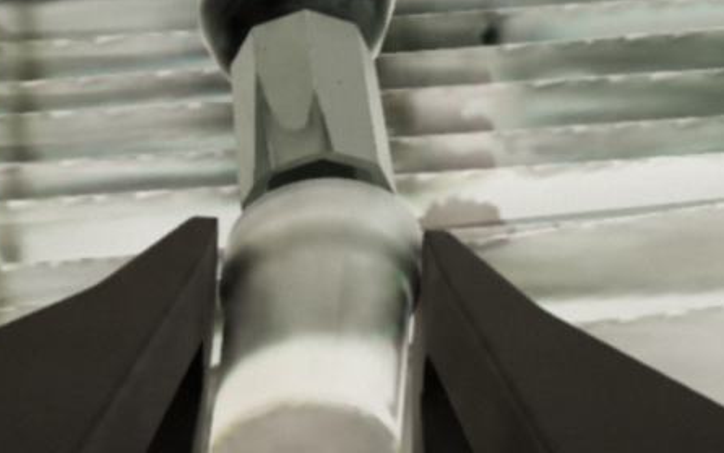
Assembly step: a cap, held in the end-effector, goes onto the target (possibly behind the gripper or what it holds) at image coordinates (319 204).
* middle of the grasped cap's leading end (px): [324, 244]
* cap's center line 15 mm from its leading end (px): [314, 345]
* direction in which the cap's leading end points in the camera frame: [0.00, -0.60, 0.80]
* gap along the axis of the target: 3.6 mm
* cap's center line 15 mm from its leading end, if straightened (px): [339, 354]
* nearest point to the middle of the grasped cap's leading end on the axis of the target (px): [323, 228]
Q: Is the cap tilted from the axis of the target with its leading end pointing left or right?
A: right
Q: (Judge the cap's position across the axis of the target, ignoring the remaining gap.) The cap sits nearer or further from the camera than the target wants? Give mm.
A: Further, 2.6 mm.
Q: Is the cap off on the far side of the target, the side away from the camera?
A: Yes
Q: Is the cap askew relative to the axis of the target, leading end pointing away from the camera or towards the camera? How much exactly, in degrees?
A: away, 6°
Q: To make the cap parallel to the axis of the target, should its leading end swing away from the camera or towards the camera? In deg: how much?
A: towards, 6°
